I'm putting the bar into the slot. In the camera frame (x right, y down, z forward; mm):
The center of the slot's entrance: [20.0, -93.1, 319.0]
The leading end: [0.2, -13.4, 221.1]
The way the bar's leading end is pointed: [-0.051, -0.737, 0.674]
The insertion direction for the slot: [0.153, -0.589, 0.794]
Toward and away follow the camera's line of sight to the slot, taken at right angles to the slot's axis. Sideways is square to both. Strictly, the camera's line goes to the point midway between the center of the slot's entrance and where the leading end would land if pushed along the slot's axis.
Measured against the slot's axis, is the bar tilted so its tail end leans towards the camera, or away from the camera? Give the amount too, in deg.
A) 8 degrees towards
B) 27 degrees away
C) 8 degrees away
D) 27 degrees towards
C
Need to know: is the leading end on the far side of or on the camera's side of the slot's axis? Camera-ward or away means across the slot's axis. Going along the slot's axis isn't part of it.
far side
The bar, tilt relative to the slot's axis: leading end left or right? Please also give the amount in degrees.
14 degrees left
